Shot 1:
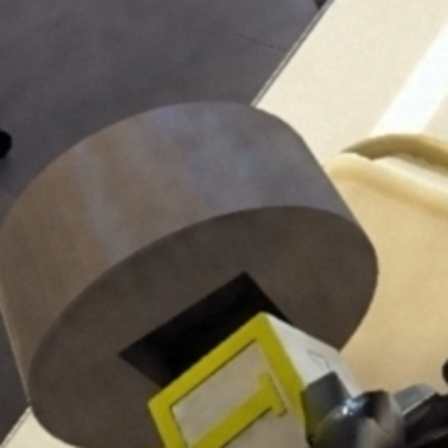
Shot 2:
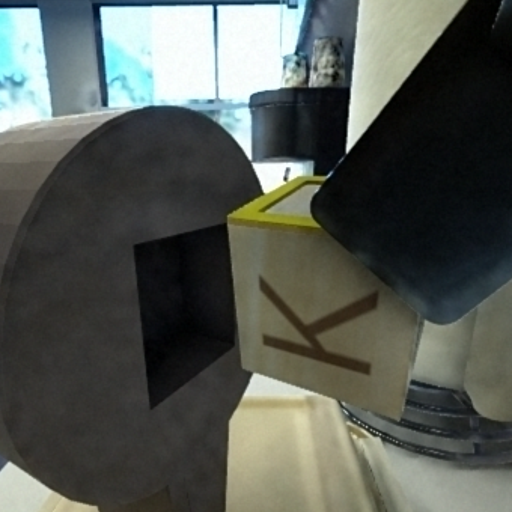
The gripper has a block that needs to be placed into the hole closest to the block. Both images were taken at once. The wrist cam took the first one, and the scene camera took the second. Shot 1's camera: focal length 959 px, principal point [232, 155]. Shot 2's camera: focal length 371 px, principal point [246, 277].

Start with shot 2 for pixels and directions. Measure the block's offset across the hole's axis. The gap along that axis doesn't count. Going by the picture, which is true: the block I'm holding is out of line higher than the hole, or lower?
higher
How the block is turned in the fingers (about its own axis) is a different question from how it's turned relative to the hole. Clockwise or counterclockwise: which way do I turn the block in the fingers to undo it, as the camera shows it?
clockwise
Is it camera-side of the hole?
No.
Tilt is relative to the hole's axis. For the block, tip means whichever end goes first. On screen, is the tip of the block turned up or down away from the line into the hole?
up
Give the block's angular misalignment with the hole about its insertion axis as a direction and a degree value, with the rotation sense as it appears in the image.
anticlockwise 11 deg
